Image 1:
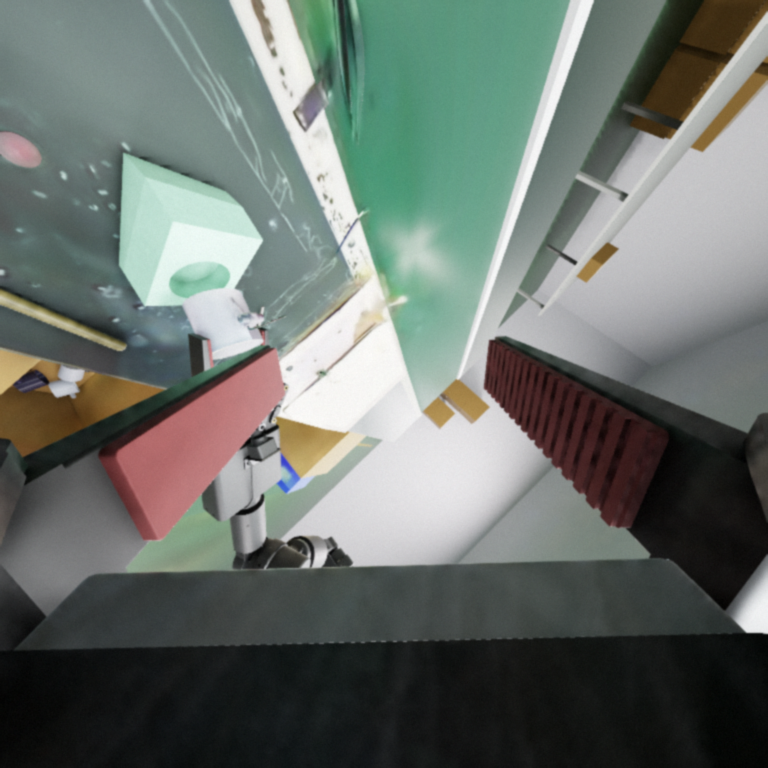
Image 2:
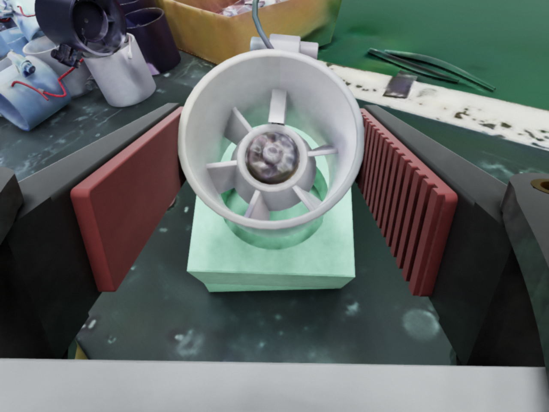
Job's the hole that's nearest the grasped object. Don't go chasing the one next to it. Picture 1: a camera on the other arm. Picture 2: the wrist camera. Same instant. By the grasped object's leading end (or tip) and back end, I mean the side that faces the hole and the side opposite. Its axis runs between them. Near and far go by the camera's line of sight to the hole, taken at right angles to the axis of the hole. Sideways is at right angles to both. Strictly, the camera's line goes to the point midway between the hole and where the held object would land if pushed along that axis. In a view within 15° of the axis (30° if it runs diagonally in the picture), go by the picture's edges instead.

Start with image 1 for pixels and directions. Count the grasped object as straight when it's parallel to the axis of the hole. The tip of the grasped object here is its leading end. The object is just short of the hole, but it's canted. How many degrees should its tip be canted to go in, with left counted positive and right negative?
+7°

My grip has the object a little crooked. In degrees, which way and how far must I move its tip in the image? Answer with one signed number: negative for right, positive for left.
7°

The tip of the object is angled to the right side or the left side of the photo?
It is angled to the right side.

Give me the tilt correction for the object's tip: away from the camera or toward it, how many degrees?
Away from the camera, 11°
